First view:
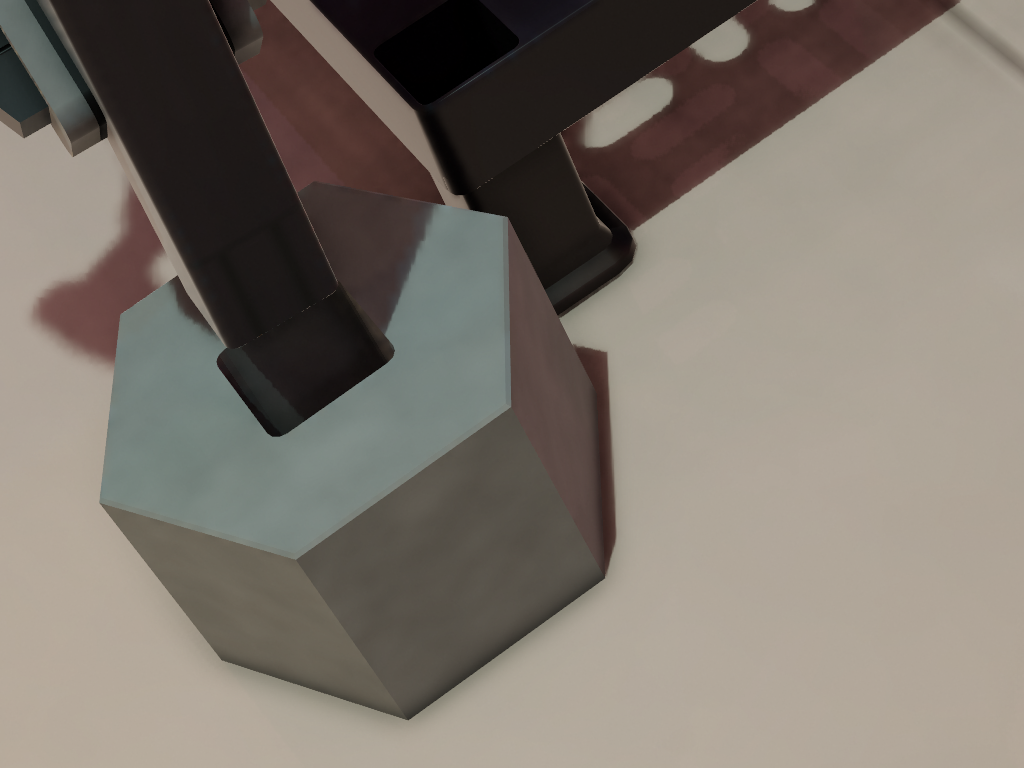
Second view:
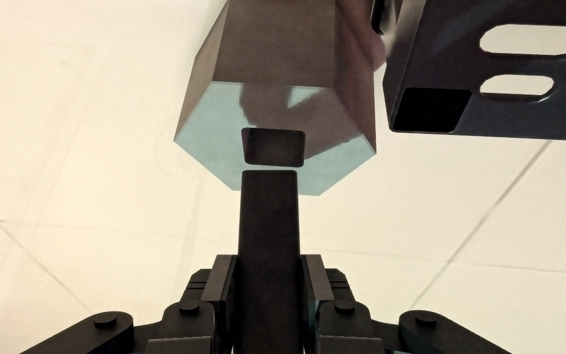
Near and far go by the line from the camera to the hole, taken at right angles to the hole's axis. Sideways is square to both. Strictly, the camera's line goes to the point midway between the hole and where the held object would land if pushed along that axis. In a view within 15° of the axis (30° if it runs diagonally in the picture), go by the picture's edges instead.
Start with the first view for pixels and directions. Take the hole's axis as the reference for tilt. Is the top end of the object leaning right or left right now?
Right

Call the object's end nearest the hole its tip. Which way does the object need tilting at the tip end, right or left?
Right

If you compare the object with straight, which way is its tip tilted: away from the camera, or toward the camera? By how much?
Toward the camera, 3 degrees

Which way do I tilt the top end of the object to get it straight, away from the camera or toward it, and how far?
Toward the camera, 3 degrees
